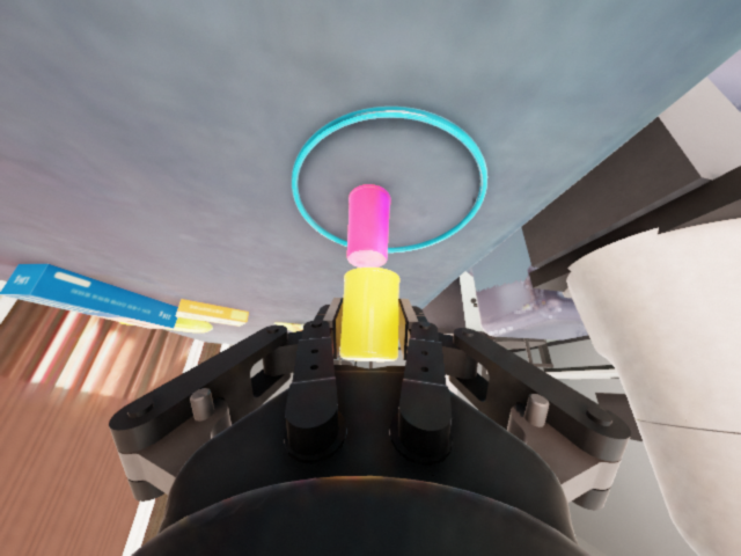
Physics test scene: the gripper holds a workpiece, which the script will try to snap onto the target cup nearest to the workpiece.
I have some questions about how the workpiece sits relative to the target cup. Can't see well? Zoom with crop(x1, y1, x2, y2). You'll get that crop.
crop(290, 240, 440, 390)
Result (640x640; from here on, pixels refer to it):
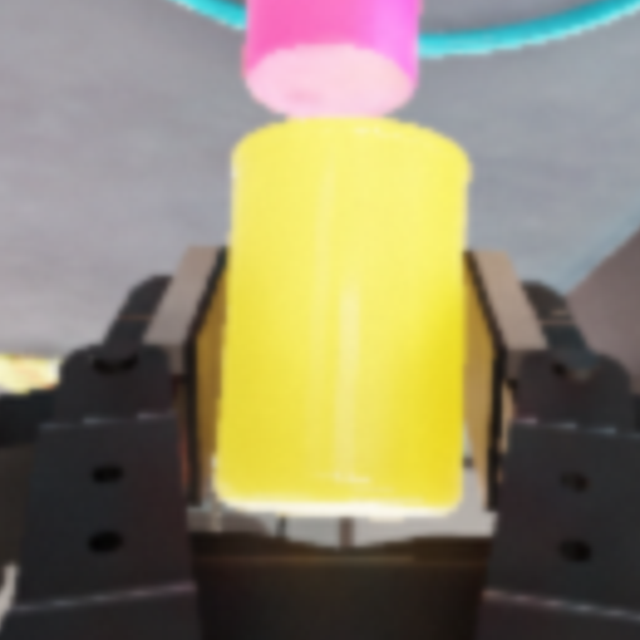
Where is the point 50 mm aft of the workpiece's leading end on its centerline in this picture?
[337, 498]
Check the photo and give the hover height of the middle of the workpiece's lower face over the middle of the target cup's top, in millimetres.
14.2 mm
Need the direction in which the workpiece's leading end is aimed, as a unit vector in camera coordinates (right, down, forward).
[0.04, -0.92, 0.39]
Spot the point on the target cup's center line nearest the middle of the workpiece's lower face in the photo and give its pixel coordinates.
[326, 168]
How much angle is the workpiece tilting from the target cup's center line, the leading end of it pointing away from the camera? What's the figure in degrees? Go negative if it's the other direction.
-1.1
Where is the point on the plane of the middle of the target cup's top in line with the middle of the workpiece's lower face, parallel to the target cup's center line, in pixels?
[352, 86]
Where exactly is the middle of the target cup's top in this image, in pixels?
[329, 89]
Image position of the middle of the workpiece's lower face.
[350, 166]
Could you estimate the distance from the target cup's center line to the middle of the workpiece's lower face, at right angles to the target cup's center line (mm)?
4.0 mm
